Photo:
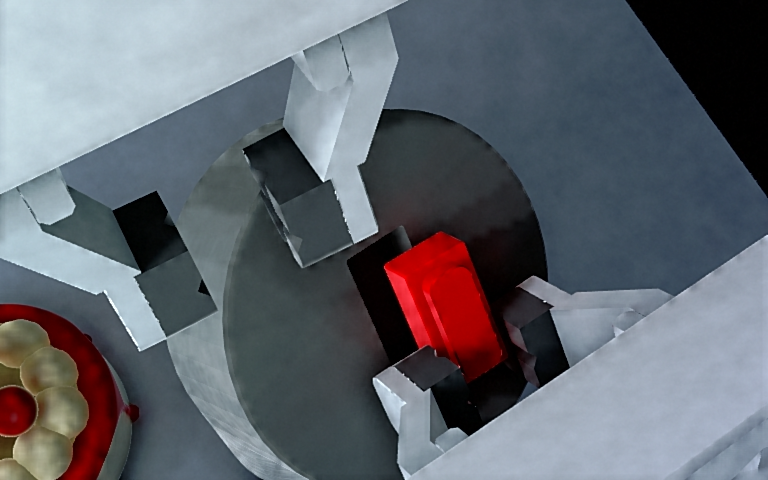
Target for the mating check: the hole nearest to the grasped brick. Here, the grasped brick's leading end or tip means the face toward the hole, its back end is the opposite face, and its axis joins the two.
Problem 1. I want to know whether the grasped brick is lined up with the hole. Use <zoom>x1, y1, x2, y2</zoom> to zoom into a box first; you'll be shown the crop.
<zoom>250, 120, 570, 440</zoom>
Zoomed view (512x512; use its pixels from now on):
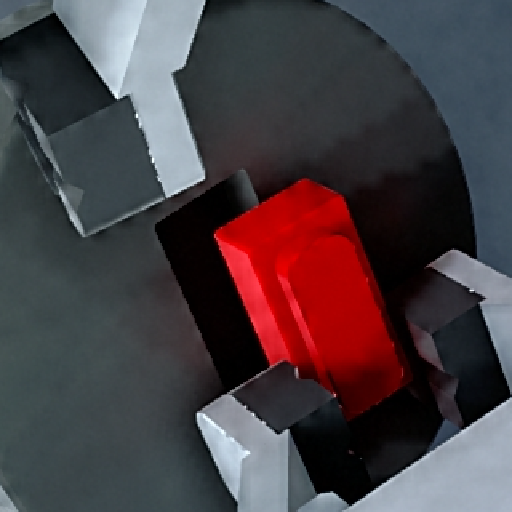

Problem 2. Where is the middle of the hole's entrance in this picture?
(241,294)

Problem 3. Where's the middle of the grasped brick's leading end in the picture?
(299,297)

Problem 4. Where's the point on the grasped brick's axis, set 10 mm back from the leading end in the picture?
(333,316)

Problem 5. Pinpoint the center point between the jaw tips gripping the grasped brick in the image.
(333,366)

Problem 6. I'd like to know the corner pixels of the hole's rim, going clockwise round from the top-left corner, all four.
(153,225), (244,167), (324,359), (239,421)

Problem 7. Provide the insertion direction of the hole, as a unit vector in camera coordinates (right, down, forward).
[-0.54, -0.08, 0.84]

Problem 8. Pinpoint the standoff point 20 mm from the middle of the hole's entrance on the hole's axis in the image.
(324,313)

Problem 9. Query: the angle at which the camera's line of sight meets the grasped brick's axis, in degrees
33°

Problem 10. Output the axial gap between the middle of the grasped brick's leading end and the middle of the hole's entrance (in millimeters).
2.7 mm

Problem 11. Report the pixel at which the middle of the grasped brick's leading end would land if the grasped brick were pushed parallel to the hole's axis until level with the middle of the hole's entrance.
(288,295)

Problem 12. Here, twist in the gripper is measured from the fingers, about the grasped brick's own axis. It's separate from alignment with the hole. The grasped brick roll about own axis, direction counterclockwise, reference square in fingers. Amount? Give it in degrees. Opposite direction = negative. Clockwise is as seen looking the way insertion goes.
-1

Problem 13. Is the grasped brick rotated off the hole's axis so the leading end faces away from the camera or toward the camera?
away

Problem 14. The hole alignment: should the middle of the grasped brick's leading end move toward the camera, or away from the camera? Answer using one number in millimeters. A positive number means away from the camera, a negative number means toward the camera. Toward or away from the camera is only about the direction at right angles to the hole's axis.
-7.9

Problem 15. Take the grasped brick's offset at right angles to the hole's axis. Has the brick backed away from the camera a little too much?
Yes

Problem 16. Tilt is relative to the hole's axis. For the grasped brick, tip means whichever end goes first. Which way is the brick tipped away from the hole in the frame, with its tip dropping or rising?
rising

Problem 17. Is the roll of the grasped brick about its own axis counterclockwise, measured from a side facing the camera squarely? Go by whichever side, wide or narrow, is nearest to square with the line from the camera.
no

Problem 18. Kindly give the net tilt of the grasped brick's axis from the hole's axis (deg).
10°
